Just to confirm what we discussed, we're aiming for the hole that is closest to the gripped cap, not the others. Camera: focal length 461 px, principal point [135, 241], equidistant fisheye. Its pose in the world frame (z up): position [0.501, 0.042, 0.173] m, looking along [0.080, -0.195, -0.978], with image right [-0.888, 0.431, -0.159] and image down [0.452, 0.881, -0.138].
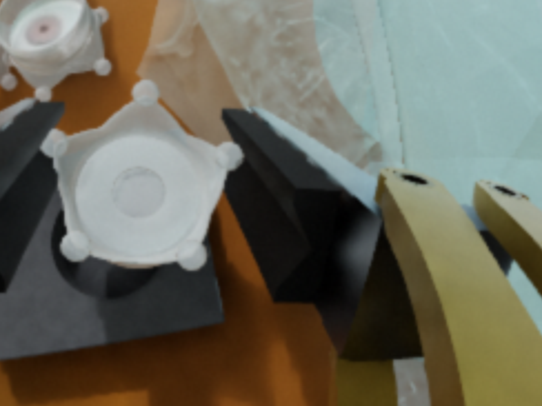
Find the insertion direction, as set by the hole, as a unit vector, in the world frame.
[0.00, 0.00, -1.00]
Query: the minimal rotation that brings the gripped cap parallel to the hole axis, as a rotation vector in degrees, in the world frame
[1, 10, 0]
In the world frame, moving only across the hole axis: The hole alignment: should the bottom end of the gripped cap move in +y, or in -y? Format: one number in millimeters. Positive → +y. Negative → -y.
2
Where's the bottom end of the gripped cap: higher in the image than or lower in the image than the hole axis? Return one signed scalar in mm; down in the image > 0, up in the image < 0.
-8
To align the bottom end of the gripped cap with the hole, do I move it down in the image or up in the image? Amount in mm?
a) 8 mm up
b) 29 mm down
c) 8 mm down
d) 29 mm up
c
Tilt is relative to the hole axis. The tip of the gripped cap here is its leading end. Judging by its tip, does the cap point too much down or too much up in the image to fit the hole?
down
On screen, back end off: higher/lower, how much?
Higher, 4°
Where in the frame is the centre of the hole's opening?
[106, 239]
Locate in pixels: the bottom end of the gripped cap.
[138, 207]
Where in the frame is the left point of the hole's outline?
[51, 241]
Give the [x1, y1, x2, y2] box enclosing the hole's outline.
[51, 182, 165, 299]
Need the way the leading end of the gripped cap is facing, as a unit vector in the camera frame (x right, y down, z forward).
[-0.01, 0.21, 0.98]
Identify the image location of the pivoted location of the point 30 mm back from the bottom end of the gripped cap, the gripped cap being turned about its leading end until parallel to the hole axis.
[119, 181]
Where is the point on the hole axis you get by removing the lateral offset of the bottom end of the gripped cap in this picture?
[99, 235]
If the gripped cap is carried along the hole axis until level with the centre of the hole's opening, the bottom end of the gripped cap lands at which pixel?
[143, 213]
